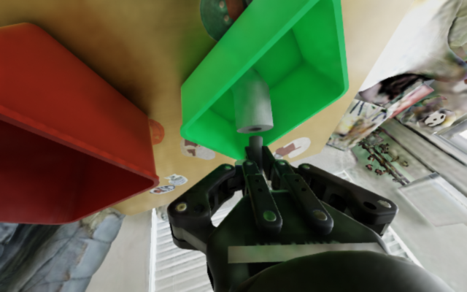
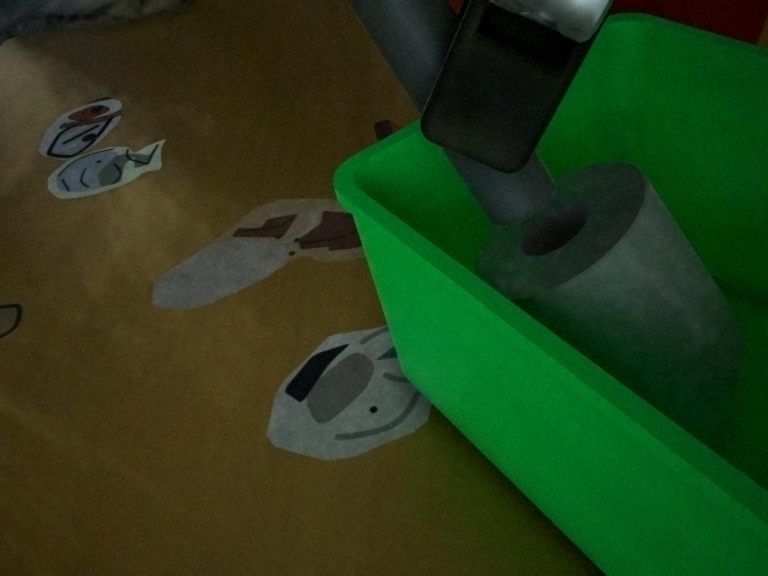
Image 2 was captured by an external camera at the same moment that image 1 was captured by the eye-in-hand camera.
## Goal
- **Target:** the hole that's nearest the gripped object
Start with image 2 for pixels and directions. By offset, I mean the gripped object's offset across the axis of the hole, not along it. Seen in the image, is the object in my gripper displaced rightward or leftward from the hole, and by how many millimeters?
Leftward, 2.2 mm

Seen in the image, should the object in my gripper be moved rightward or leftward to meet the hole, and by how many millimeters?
Rightward, 2.2 mm

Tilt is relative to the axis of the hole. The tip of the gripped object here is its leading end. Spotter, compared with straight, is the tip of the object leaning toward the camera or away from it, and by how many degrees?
Toward the camera, 5°

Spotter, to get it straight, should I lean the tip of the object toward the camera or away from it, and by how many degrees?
Away from the camera, 5°

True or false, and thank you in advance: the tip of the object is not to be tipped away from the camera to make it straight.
False

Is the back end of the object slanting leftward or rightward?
It slants rightward.
